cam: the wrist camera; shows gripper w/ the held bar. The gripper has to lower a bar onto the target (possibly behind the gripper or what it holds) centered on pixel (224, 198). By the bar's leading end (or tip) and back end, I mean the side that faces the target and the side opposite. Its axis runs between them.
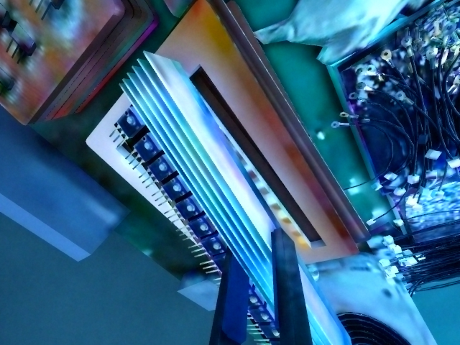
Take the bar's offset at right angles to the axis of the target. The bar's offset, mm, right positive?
19 mm

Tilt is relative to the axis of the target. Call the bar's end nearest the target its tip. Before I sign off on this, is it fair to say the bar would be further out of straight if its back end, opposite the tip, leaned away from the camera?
No

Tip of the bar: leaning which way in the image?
Right

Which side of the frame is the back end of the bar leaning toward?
Left

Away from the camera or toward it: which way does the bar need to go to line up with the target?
away

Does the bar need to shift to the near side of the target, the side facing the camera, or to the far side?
far
